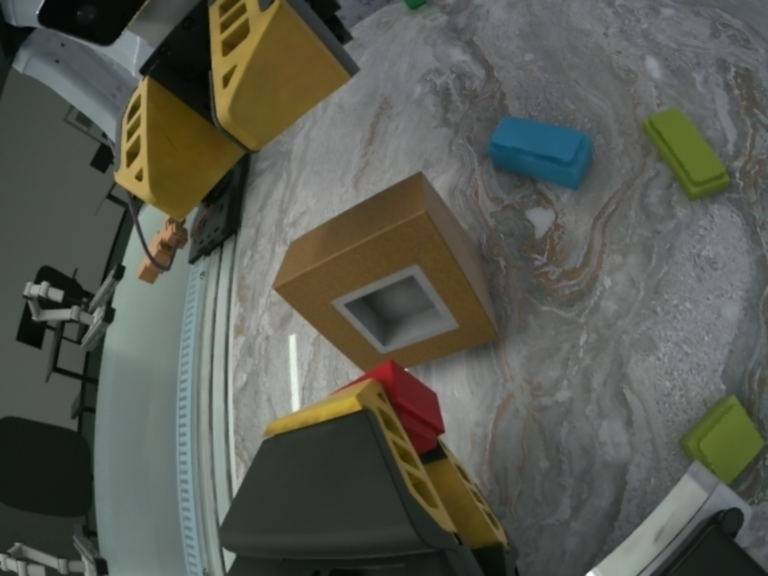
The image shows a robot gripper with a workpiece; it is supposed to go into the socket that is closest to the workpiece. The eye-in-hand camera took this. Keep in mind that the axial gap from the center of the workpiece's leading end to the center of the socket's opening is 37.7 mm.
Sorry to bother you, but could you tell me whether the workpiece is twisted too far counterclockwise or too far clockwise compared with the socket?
Counterclockwise
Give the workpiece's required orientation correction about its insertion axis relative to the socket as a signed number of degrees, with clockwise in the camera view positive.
7°
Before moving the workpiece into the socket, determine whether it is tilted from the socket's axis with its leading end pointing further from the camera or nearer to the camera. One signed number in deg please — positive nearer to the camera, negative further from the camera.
-6
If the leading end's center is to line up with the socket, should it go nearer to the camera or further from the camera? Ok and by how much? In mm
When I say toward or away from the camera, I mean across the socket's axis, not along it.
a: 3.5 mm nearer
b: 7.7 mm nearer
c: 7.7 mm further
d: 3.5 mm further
b
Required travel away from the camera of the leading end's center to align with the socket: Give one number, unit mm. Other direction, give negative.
-7.7
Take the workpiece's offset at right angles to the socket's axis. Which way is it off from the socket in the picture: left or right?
Left
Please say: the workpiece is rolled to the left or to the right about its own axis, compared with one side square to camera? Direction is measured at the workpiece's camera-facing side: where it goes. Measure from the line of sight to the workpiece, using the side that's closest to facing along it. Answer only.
Left
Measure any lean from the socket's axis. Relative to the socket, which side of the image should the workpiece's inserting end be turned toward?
Right
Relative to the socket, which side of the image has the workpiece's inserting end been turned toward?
Left
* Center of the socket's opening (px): x=397, y=315
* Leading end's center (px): x=384, y=395
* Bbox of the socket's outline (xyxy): [342, 274, 448, 347]
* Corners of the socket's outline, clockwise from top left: x=342, y=304, x=412, y=274, x=448, y=324, x=384, y=347
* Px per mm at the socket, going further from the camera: 1.5
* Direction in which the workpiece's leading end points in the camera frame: [-0.08, -0.59, 0.81]
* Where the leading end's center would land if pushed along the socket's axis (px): x=388, y=325
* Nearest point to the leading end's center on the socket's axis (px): x=395, y=385
